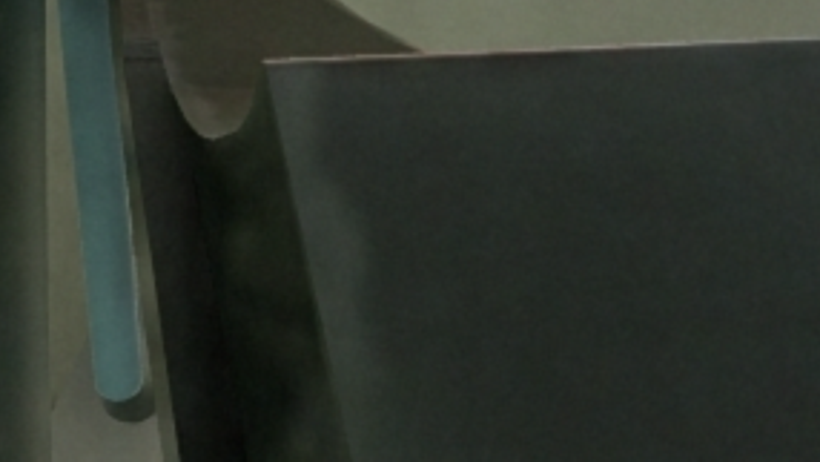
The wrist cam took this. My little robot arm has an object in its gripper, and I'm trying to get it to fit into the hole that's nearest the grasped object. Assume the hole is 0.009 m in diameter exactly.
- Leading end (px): x=119, y=384
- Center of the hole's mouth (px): x=131, y=394
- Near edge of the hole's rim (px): x=134, y=423
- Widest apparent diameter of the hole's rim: 64 px
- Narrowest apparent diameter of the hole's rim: 57 px
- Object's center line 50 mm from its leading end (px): x=94, y=114
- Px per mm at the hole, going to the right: 7.0
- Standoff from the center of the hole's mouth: 6.1 mm
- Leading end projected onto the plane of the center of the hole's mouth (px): x=121, y=410
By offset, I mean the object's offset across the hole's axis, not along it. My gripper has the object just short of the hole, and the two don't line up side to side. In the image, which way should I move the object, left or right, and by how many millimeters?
Right, 1.7 mm
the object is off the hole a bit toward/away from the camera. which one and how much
toward, 2.4 mm
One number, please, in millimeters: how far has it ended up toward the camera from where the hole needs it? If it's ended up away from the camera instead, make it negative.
+2.4 mm
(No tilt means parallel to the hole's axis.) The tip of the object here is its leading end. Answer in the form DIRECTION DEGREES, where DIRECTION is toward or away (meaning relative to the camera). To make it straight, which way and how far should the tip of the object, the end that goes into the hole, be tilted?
away 4
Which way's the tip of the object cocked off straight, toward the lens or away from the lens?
Toward
